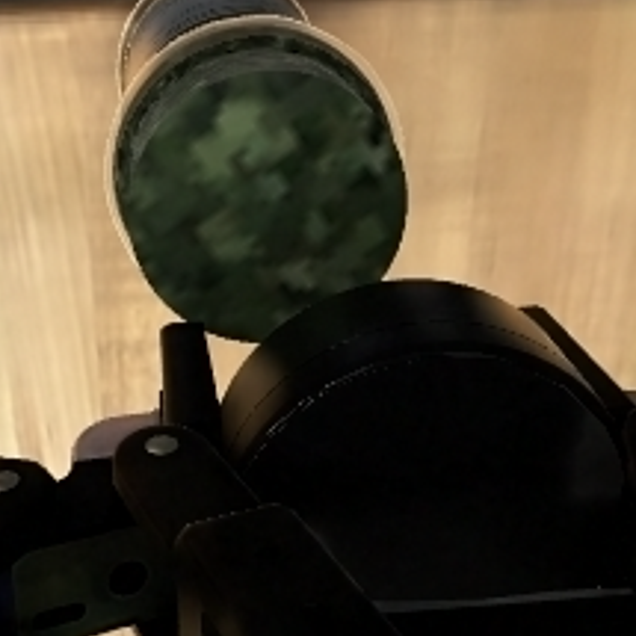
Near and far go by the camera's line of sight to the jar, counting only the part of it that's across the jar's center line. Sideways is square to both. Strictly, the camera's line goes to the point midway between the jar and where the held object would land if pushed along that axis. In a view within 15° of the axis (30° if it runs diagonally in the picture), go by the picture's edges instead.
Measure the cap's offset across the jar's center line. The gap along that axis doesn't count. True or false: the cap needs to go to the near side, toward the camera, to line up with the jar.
True
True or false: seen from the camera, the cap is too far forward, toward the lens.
False
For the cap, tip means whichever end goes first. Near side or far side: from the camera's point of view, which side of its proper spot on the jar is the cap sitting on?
Far side
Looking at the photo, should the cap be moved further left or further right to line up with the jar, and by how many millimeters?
Further left, 4 mm
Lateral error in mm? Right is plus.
4 mm
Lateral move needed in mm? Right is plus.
-4 mm
